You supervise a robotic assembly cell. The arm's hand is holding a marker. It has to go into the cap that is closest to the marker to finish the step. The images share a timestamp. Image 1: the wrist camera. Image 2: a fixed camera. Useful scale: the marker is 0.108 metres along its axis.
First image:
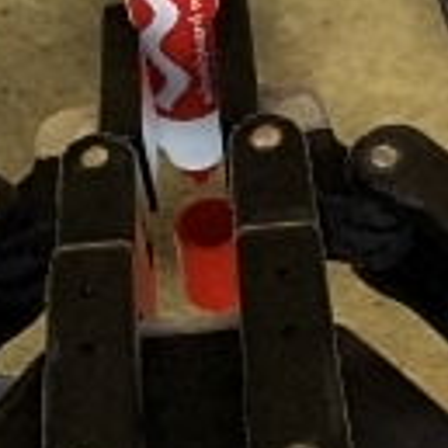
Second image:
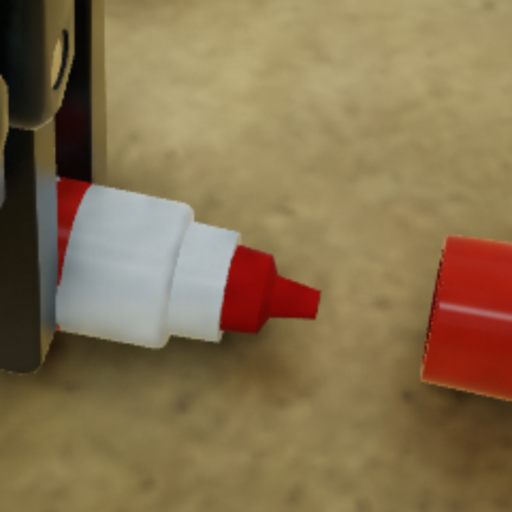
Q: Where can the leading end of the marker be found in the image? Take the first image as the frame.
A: x=201, y=179

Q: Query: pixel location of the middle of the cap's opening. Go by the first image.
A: x=209, y=223

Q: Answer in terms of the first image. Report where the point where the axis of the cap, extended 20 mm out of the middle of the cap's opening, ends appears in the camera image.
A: x=199, y=164

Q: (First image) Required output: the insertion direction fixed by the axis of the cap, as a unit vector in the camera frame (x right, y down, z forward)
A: [0.13, 0.72, 0.68]

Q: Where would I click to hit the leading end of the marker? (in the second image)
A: x=318, y=305

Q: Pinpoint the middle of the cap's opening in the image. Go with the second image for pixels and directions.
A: x=433, y=307

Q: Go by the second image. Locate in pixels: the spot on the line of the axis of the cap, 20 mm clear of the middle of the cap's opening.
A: x=253, y=274

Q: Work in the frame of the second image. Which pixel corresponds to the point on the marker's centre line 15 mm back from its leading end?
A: x=185, y=278

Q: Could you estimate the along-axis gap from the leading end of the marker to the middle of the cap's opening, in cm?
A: 1.2

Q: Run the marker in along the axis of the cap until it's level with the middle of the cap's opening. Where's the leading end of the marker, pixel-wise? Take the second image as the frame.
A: x=429, y=325

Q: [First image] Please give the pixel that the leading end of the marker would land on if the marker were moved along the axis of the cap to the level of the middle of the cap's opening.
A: x=207, y=215

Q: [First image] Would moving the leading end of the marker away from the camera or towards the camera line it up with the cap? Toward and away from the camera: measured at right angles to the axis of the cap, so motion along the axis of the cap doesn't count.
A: towards

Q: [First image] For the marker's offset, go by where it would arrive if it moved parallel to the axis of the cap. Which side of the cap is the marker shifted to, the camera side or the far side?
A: The far side, 3 mm.

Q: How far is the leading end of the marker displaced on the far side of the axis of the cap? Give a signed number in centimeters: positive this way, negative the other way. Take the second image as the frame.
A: 0.2

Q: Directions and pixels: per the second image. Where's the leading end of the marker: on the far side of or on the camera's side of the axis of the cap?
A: far side
